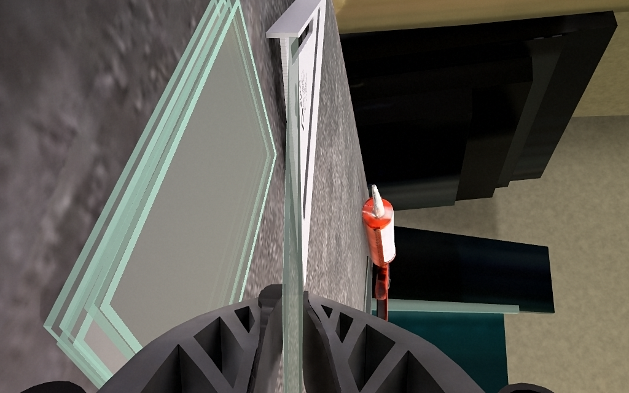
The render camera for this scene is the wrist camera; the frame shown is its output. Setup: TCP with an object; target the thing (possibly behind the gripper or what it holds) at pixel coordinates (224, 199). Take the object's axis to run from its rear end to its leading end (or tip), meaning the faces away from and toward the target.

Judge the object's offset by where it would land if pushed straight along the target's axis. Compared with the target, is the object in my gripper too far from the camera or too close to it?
It's too close to the camera.
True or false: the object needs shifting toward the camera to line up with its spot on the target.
False
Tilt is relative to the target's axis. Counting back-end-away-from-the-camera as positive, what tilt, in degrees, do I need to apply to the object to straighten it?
-12 degrees
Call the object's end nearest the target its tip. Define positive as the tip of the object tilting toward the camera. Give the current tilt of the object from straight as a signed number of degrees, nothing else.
12
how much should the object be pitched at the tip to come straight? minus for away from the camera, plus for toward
-12°
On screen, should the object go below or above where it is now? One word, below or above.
above
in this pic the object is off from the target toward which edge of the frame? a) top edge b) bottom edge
b
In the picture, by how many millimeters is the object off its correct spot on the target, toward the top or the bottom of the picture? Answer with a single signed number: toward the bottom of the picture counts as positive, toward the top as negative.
+10.9 mm
